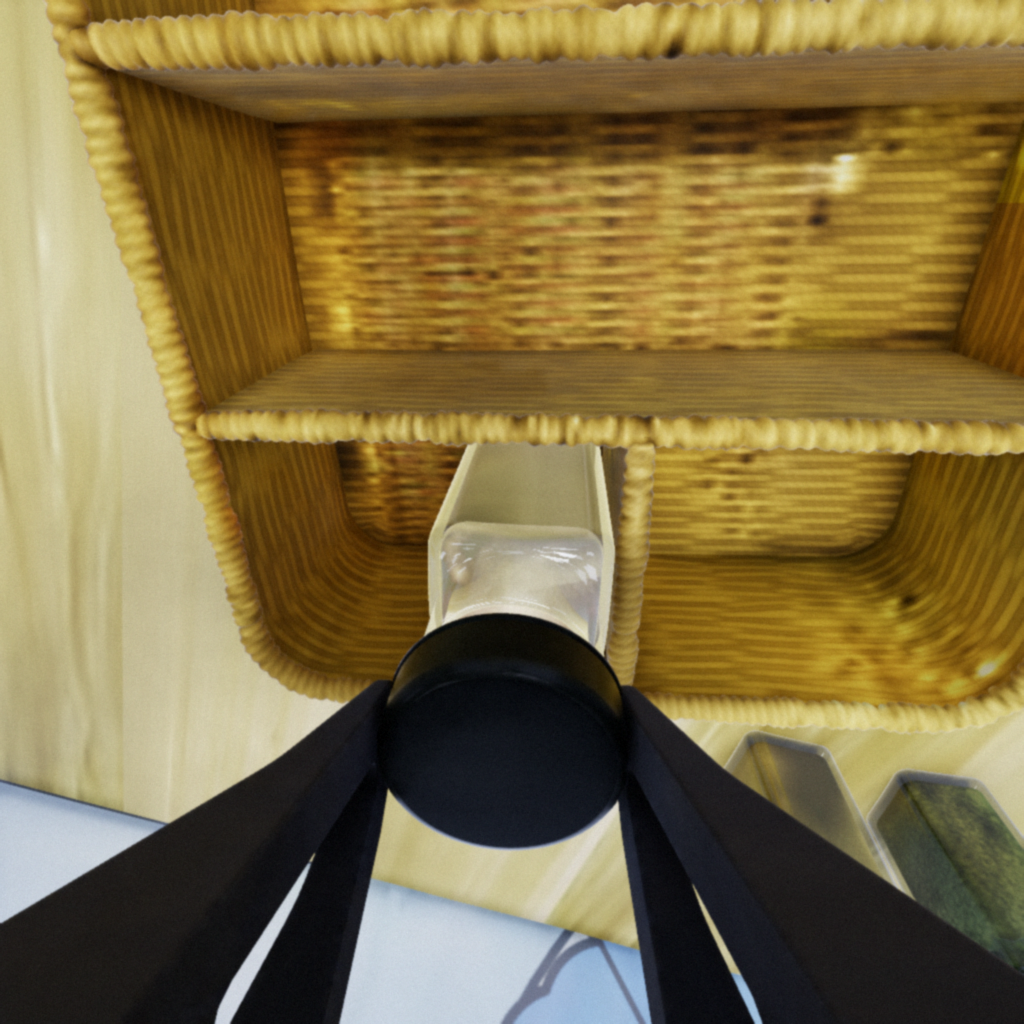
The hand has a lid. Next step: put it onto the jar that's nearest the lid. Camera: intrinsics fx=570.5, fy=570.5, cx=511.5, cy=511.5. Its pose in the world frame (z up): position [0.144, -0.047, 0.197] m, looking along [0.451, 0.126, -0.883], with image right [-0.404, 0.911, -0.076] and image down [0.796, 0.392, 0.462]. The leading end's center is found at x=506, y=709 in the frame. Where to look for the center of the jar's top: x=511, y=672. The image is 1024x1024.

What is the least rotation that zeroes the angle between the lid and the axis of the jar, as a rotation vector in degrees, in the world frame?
[-1, 3, 0]
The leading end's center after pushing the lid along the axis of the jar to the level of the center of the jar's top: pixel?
x=510, y=673
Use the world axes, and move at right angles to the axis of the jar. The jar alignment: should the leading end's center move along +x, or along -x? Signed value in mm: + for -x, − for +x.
0
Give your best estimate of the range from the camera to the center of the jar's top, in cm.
11.9 cm
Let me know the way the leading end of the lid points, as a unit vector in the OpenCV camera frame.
[0.07, -0.41, 0.91]
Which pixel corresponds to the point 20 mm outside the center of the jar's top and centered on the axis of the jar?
x=502, y=756
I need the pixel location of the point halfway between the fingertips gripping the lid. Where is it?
x=504, y=708
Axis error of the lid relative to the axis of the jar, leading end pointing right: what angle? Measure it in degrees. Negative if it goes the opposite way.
0
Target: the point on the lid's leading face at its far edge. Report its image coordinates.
x=497, y=792
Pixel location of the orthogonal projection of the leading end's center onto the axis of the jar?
x=507, y=709
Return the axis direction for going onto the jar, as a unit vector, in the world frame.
[0.00, 0.00, -1.00]
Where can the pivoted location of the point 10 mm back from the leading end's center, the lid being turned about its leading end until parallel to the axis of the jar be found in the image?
x=501, y=754
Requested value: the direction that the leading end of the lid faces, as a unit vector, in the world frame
[0.06, 0.02, -1.00]
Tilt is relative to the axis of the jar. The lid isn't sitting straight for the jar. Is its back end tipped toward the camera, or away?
Toward
